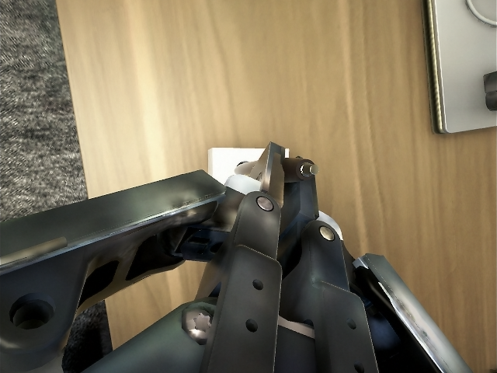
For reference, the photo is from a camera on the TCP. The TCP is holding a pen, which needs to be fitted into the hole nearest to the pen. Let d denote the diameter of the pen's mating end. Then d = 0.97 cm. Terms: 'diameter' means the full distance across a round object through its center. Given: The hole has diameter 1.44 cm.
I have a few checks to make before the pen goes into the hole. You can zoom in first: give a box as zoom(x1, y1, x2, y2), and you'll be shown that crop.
zoom(180, 120, 280, 220)
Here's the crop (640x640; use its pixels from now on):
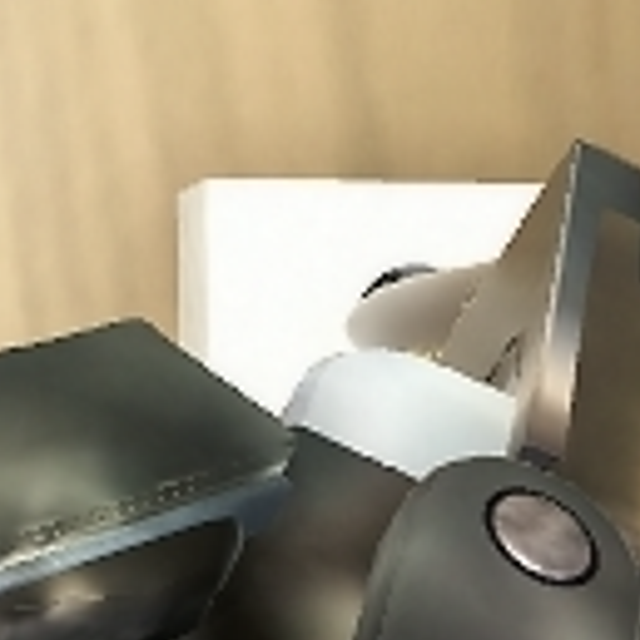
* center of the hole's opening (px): [416, 328]
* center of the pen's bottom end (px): [367, 327]
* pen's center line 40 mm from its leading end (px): [440, 326]
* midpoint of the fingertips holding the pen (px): [627, 310]
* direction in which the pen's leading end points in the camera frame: [-0.20, -0.04, 0.98]
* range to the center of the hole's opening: 23.9 cm
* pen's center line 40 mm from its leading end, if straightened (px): [439, 337]
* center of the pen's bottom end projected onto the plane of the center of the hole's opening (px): [364, 327]
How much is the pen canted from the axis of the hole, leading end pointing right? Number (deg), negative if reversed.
0
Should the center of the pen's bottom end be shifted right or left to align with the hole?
right
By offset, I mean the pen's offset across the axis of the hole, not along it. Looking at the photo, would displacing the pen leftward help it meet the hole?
No
